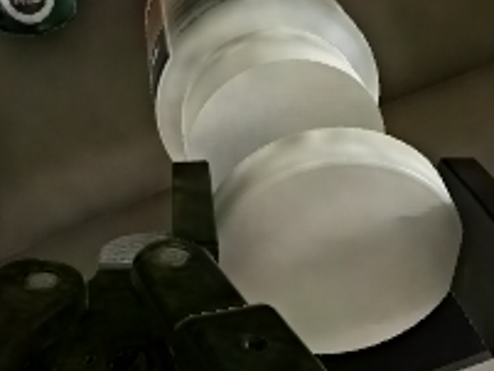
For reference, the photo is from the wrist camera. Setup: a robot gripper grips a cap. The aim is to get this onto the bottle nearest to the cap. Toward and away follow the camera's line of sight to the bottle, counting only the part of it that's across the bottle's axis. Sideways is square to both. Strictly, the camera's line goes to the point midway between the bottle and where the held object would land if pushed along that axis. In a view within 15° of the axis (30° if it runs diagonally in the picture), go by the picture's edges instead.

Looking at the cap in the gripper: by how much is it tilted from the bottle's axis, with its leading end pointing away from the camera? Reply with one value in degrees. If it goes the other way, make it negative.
-6
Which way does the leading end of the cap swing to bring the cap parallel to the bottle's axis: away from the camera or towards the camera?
away
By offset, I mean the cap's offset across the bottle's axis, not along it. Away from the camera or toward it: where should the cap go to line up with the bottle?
Toward it
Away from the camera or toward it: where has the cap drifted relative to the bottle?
Away from it
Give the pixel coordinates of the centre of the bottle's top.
(286,152)
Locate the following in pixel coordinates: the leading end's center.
(323,229)
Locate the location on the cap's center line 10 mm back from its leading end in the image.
(333,264)
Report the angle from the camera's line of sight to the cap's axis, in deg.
40°
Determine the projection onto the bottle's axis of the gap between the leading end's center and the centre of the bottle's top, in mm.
17.6 mm
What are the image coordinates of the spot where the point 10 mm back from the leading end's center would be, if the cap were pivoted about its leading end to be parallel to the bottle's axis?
(335,259)
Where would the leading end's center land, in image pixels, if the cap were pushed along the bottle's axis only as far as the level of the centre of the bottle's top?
(306,185)
